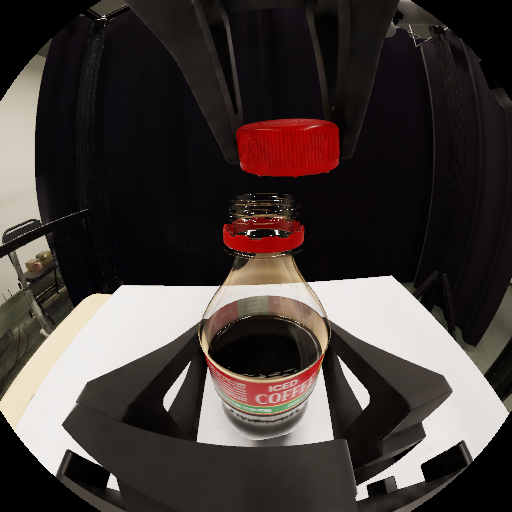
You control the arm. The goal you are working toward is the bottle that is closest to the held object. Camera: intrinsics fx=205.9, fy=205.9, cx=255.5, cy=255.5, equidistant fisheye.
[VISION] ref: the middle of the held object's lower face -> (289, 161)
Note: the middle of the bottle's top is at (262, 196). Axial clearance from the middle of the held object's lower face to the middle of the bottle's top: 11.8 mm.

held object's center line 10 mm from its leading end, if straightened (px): (288, 130)
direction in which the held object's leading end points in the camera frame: [0.13, 0.74, 0.66]
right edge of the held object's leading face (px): (336, 161)
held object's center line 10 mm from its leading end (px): (287, 130)
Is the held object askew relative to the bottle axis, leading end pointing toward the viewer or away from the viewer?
away
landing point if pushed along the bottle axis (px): (289, 199)
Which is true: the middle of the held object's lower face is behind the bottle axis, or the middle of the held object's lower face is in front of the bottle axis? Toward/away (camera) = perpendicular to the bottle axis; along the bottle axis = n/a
in front
